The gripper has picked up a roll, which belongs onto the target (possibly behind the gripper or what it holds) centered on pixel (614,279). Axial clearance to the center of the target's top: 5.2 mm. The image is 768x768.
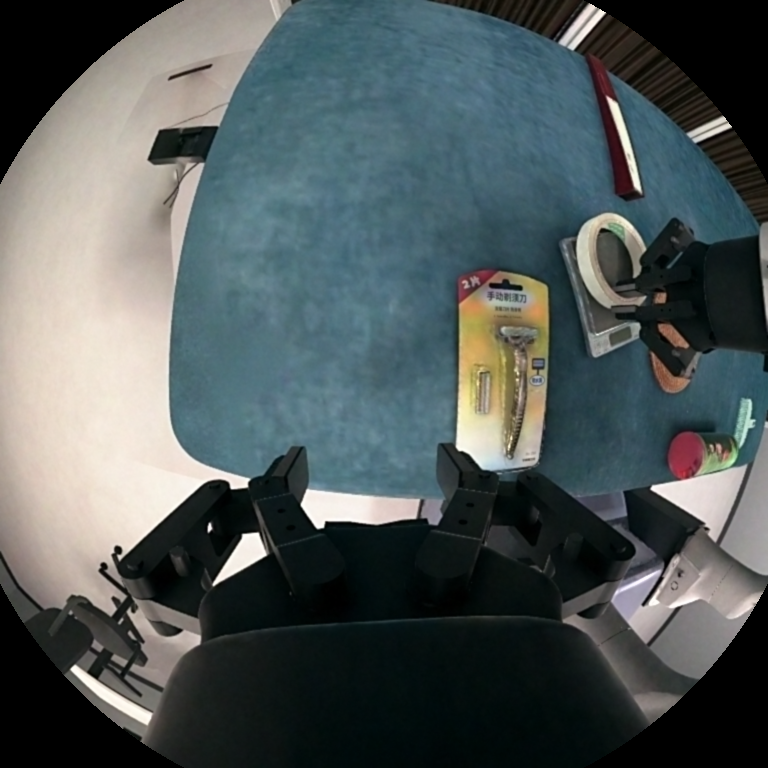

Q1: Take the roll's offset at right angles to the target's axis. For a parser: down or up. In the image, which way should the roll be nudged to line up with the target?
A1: down
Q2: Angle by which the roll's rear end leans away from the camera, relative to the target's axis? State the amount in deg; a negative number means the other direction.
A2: -3
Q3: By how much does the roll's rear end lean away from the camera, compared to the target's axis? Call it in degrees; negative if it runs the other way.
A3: -3
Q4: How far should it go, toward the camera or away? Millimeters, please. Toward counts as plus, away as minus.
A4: -4.8 mm
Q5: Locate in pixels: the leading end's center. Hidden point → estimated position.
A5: [610, 262]
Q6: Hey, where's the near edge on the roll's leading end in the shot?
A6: [578, 269]
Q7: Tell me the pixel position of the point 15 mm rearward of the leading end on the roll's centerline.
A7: [619, 260]
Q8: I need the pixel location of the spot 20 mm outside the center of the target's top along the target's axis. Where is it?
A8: [627, 277]
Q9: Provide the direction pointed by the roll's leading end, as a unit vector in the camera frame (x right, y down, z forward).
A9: [-0.02, -0.17, 0.99]
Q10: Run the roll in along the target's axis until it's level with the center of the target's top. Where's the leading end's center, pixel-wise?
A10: [607, 263]
